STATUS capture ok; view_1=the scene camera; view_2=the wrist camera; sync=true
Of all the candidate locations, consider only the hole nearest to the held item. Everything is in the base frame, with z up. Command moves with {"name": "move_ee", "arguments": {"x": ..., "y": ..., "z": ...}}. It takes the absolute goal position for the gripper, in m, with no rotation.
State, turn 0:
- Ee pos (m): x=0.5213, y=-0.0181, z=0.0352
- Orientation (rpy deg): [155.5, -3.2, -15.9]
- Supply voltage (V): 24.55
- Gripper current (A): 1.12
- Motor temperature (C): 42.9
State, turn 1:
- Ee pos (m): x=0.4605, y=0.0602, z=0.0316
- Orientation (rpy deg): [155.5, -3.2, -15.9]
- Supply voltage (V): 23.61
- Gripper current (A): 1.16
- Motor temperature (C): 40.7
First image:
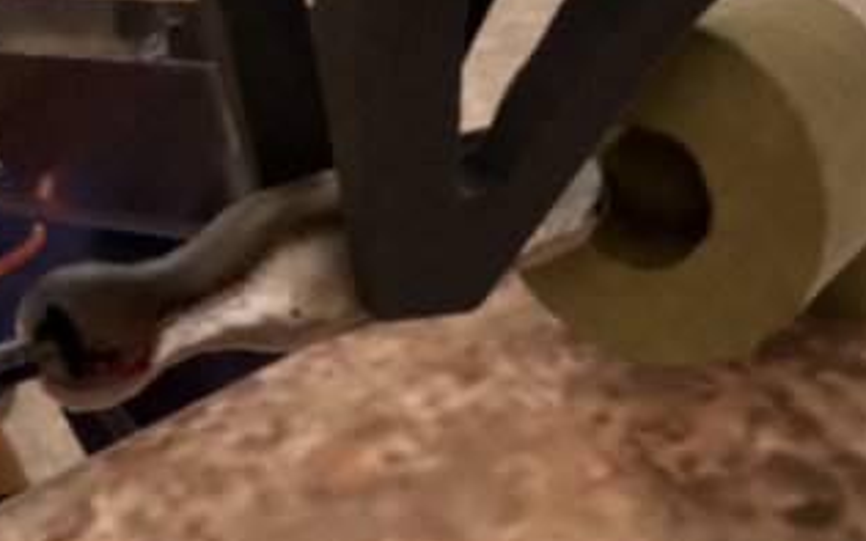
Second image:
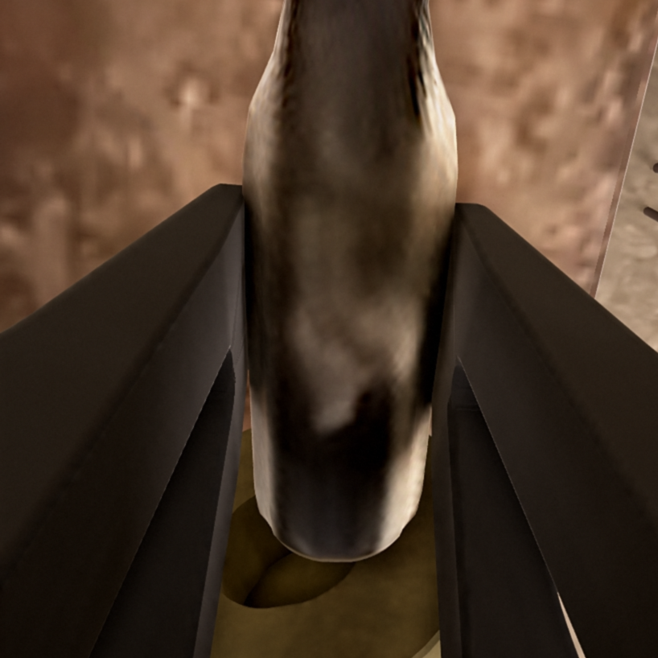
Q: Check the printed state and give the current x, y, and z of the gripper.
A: x=0.4605, y=0.0602, z=0.0316

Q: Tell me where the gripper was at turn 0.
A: x=0.5213, y=-0.0181, z=0.0352

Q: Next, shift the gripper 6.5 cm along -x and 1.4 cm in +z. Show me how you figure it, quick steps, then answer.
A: Now at x=0.4605, y=0.0602, z=0.0316
Move by x=-0.0650, y=0.0000, z=0.0140
x: 0.4605 - 0.0650 = 0.3955
y: 0.0602 + 0.0000 = 0.0602
z: 0.0316 + 0.0140 = 0.0456
Answer: {"name": "move_ee", "arguments": {"x": 0.3955, "y": 0.0602, "z": 0.0456}}
